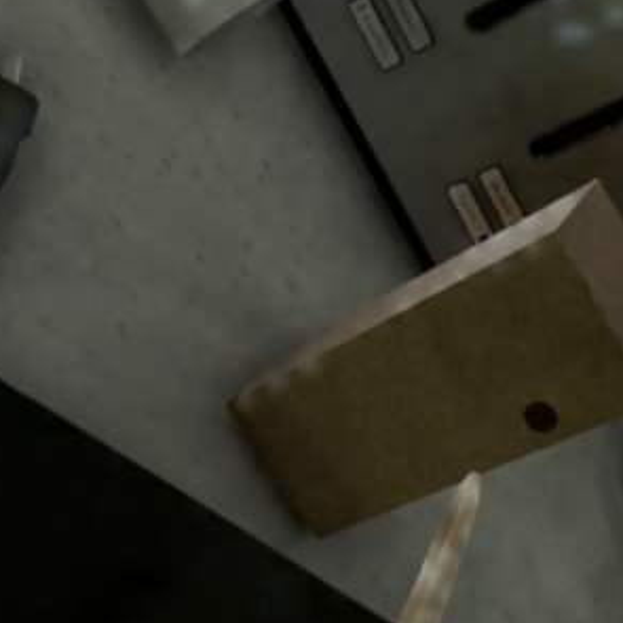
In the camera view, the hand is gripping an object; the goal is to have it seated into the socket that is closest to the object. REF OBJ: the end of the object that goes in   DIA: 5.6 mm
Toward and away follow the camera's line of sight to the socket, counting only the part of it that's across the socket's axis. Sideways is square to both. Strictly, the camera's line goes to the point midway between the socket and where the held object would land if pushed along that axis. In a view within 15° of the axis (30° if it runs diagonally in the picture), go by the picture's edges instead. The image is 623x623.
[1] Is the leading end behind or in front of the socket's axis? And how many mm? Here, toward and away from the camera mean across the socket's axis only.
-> Behind, 2.8 mm

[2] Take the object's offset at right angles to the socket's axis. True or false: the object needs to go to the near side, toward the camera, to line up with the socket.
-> True

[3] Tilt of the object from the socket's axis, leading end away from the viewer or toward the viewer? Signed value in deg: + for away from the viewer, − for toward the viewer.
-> 19

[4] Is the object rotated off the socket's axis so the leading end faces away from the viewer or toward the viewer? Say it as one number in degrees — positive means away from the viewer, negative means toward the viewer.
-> 19

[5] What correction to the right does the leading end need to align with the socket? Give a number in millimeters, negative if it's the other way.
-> 6.0

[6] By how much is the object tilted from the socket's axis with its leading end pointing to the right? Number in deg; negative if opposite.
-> -4

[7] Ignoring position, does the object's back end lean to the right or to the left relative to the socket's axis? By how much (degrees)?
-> Right, 4 degrees
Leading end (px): (474, 476)
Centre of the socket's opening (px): (540, 417)
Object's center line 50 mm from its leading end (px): (439, 568)
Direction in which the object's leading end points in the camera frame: [0.13, -0.15, 0.98]
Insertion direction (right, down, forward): [0.34, -0.38, 0.86]
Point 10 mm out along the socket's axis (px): (529, 437)

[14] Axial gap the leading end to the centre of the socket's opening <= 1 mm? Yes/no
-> No
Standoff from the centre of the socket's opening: 30.0 mm
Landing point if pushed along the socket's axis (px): (514, 412)
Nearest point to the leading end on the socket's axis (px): (503, 482)
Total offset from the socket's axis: 6.6 mm
